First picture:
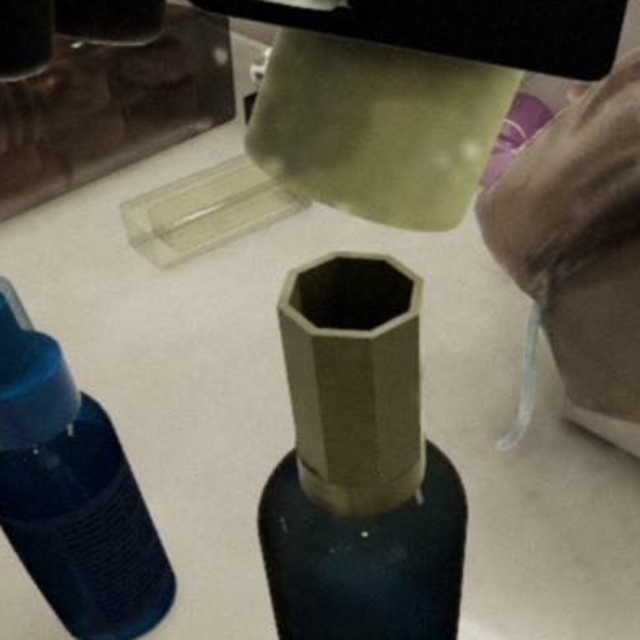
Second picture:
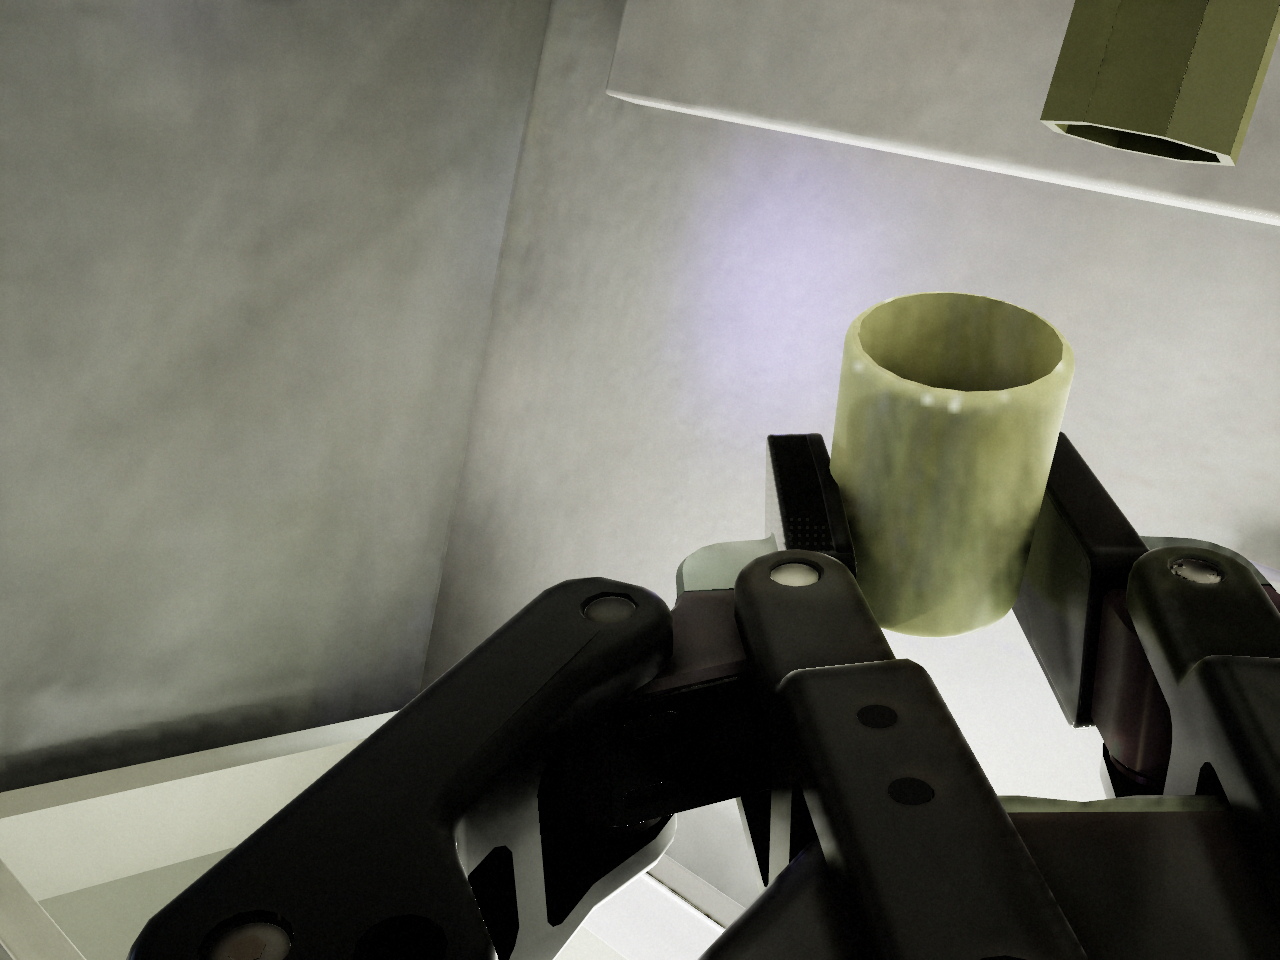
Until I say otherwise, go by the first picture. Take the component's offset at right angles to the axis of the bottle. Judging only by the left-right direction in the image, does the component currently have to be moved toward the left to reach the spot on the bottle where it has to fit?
Yes
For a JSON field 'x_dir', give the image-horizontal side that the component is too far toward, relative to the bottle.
right
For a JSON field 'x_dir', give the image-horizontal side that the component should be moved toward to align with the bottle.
left
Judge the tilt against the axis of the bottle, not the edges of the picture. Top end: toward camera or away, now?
away
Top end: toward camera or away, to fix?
toward
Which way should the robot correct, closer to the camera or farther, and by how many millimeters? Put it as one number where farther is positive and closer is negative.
+12 mm
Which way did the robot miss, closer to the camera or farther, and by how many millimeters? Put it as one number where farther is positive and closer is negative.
-12 mm
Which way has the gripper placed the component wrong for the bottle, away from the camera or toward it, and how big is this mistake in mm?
Toward the camera, 12 mm.
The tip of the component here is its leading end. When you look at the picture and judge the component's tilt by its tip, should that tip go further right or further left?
The tip should go further right.
